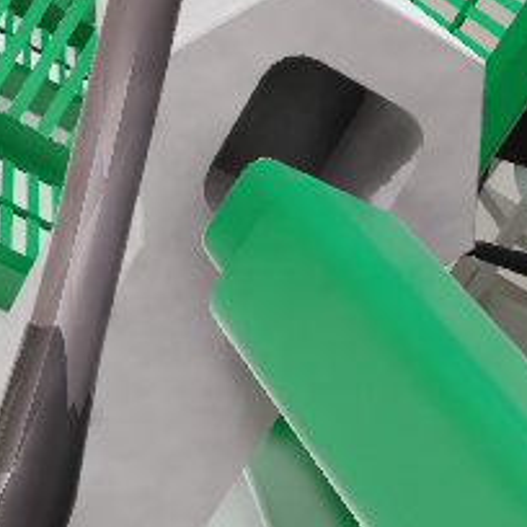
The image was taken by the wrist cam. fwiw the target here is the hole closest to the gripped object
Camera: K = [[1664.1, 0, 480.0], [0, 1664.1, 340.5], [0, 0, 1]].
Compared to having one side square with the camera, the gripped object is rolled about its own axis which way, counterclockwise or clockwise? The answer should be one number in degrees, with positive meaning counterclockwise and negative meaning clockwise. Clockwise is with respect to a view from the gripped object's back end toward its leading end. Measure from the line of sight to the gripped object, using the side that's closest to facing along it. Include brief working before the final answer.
Across its leading end, its midline runs from (235, 264) to (299, 169)
Square to the camera, that would run from (221, 253) to (313, 180)
So it's rolled about 22° counterclockwise
Final answer: +22
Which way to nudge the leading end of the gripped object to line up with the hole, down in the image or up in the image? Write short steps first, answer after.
Leading end at (267, 217), hole at (315, 165)
Gap along the axis ≈ 5.8 mm
Pushed straight in, it lands at (259, 203)
Its miss has a component of 32.8 px down in the image
Scale that way ≈ 6.77 px/mm
Offset = 32.8 / 6.77 = 4.8 mm
Final answer: up
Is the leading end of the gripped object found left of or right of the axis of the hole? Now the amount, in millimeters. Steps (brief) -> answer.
Leading end at (267, 217), hole at (315, 165)
Gap along the axis ≈ 5.8 mm
Pushed straight in, it lands at (259, 203)
Its miss has a component of 57.7 px left
Scale that way ≈ 7.04 px/mm
Offset = 57.7 / 7.04 = 8.2 mm
Final answer: 8.2 mm left
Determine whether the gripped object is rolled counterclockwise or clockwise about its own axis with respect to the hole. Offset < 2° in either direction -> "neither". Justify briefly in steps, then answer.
Across its leading end, its midline runs from (235, 264) to (299, 169)
Matched to the hole, that would run from (236, 264) to (298, 168)
So it's rolled about 1° clockwise
Final answer: neither
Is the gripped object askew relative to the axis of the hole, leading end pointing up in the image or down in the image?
up
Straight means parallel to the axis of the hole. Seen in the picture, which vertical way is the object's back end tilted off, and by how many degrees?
Down, 13°
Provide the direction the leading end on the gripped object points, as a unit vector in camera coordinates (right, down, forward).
[-0.49, -0.55, 0.68]
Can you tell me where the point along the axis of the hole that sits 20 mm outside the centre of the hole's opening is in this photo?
(348, 210)
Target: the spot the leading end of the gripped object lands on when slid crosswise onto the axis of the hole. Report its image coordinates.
(324, 177)
